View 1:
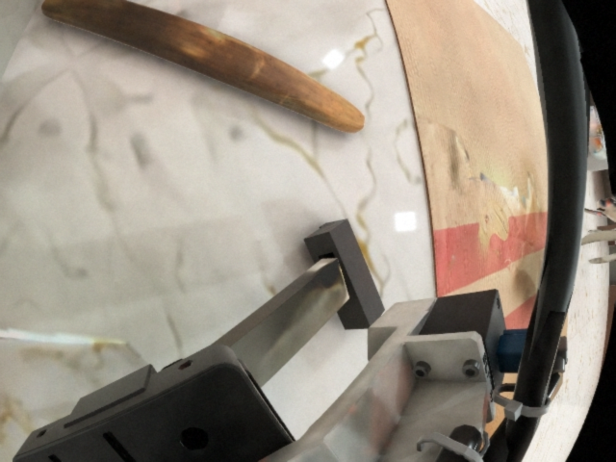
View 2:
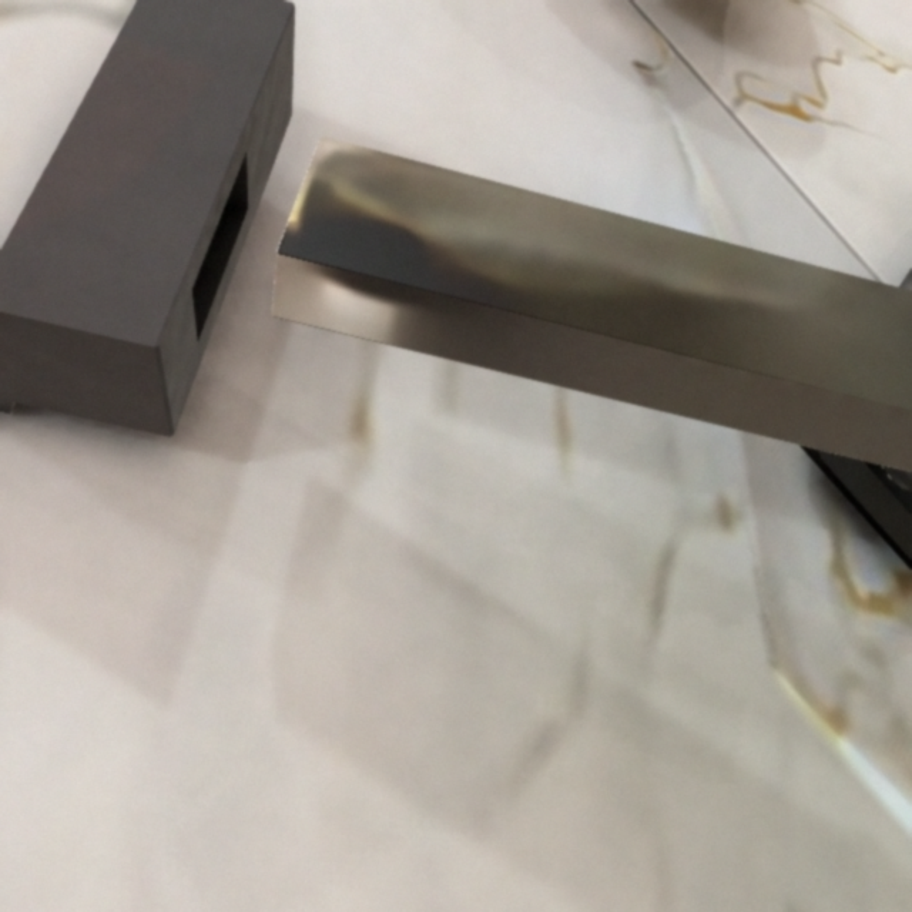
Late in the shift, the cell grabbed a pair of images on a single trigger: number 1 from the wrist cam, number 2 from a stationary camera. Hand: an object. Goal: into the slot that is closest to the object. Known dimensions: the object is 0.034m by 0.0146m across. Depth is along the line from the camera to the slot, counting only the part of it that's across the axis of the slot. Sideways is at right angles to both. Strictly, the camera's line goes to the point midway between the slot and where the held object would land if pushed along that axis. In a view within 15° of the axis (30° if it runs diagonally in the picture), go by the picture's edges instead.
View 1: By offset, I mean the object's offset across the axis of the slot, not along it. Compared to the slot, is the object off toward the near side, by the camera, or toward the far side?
Toward the near side, 11.4 mm.
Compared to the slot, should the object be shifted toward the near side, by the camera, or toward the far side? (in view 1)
Toward the far side, 11.4 mm.
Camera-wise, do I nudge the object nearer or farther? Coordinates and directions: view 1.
farther
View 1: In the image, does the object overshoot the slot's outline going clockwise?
Yes.
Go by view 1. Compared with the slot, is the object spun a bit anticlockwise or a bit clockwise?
clockwise
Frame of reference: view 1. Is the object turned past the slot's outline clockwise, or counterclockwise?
clockwise
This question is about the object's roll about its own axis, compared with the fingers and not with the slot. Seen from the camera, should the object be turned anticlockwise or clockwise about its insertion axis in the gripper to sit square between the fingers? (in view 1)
Anticlockwise
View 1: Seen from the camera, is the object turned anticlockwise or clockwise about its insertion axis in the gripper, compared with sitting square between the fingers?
Clockwise
